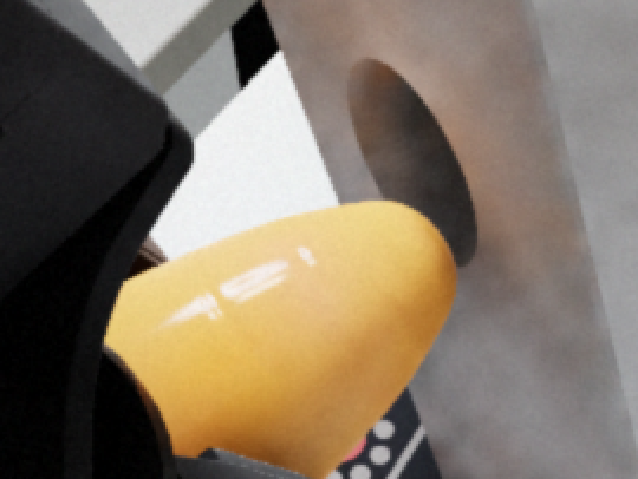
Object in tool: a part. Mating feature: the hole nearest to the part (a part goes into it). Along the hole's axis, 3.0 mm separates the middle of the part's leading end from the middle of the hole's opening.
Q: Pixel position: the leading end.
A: (440, 236)
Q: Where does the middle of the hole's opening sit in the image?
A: (409, 166)
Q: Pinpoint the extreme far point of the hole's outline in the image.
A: (377, 187)
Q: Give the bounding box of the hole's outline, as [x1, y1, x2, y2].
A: [347, 58, 477, 267]
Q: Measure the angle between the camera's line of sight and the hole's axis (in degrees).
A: 68.4°
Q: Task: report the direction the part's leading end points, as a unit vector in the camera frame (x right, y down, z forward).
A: [0.79, -0.58, 0.20]
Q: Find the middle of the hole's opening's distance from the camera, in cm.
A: 14.1 cm
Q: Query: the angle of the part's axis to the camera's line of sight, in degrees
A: 79.5°
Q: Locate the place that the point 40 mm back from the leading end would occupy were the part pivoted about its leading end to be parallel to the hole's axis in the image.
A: (159, 389)
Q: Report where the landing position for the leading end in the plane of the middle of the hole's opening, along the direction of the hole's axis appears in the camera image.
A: (458, 226)
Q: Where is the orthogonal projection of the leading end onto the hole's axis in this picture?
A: (391, 175)
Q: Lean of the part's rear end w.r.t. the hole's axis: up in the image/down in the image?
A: down
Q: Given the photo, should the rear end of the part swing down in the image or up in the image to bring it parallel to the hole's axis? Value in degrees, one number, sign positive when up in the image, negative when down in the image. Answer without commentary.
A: 6.8
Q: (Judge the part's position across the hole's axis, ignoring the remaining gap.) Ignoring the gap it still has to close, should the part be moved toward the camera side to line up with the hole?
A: No
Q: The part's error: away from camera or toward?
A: Toward the camera.
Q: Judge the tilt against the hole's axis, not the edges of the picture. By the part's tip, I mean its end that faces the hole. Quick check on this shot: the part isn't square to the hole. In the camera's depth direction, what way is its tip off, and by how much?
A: Toward the camera, 10.4°
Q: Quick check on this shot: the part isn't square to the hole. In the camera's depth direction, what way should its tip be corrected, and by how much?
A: Away from the camera, 10.4°
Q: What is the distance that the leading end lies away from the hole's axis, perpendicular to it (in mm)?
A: 11 mm
